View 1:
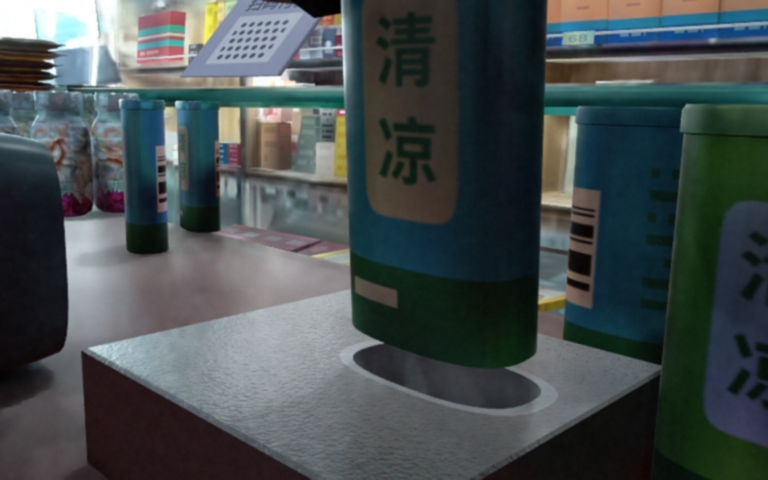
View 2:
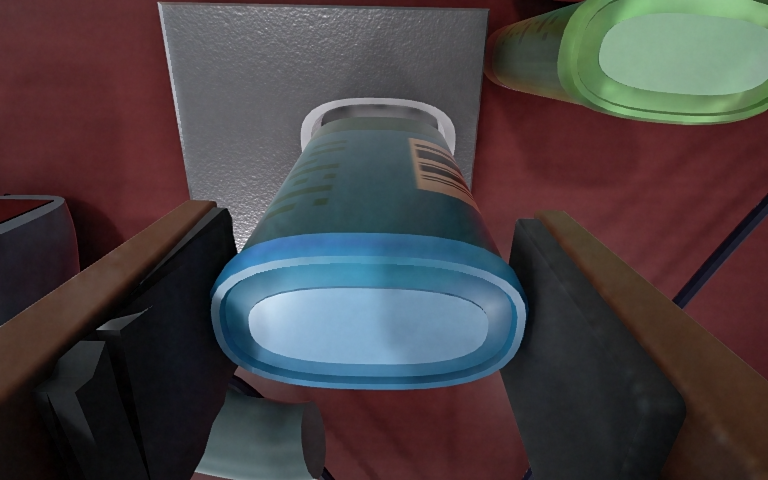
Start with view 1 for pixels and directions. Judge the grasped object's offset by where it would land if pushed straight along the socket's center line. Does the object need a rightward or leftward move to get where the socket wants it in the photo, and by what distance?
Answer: Rightward, 0.8 mm

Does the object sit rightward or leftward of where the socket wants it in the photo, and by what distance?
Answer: Leftward, 0.8 mm

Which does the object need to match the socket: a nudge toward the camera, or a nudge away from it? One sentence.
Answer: It needs a nudge away from the camera.

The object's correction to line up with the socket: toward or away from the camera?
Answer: Away

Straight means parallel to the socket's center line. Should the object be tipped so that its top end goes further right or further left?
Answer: right

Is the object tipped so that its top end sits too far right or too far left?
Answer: left

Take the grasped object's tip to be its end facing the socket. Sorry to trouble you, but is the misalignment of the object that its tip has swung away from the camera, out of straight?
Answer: Yes

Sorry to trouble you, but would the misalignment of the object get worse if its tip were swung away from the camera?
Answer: Yes

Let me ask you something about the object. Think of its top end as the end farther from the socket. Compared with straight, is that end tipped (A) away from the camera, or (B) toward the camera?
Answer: B
